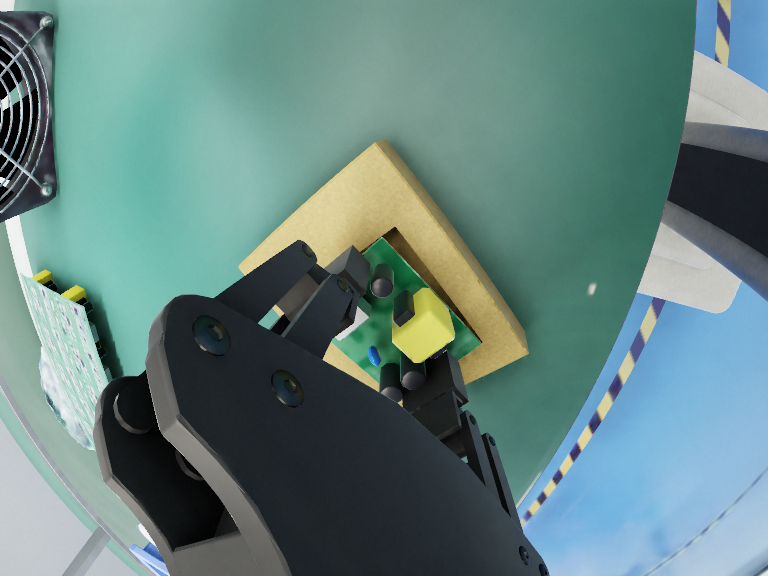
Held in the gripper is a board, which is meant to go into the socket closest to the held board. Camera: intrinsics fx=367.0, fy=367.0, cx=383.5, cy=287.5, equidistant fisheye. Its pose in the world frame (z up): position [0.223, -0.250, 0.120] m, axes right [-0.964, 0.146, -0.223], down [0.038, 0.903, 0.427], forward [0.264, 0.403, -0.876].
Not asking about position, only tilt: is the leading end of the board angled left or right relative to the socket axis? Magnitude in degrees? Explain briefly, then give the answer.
Leading end at [391, 327]
10 mm back along its center line: [391, 344]
If it were straight, that would be at [385, 345]
The difference has a component of 6.1 px right
At about 3.4 px/mm, that's 6.1 / 3.4 = 1.8 mm
Its tail end leans asin(1.8 / 10) = 10° that way, so its leading end points left
=> 10° left

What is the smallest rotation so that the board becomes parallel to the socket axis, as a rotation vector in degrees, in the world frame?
[0, 11, 0]

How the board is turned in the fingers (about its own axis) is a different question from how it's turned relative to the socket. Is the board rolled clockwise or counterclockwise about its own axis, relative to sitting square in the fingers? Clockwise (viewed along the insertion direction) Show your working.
Across its leading end, its midline runs from [352, 358] to [435, 293]
Square in the fingers, that would run from [350, 356] to [437, 295]
So it's rolled about 3° counterclockwise
=> counterclockwise

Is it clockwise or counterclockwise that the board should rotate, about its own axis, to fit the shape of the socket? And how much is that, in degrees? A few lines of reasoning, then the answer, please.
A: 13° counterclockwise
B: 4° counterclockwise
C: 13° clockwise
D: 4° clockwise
Across its leading end, its midline runs from [352, 358] to [435, 293]
Matched to the socket, that would run from [349, 355] to [438, 295]
So it's rolled about 4° counterclockwise
=> D

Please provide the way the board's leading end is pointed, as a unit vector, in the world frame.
[0.20, 0.00, -0.98]

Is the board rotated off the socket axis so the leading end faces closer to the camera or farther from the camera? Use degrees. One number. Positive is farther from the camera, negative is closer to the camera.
5

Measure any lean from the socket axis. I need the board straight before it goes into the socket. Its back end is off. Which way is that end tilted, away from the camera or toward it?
Toward the camera.

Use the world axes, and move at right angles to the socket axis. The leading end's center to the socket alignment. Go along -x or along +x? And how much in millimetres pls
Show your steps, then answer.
Move right ≈ 0.1 mm, along [-0.90, 0.44, 0.00]
Move farther from the camera ≈ -0.5 mm, along [0.44, 0.90, 0.00]
x: 0.1 × -0.9 + -0.5 × 0.44 = -0.3 mm
=> 0.3 mm -x

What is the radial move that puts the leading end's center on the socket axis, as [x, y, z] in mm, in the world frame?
[-0.4, -0.4, 0.0]

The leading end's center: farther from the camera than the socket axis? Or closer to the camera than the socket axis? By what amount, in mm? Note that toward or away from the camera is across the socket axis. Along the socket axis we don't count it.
0.5 mm farther

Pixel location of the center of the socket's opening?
[397, 314]

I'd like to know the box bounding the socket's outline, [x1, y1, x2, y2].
[313, 226, 483, 384]

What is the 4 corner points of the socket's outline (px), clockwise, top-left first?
[313, 286], [395, 226], [483, 342], [398, 384]

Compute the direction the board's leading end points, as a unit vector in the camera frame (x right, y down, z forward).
[0.03, -0.41, 0.91]

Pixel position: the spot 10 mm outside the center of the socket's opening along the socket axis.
[391, 330]

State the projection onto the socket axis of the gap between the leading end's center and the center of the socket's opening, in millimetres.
7.5

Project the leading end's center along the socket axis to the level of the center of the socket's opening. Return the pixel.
[396, 315]
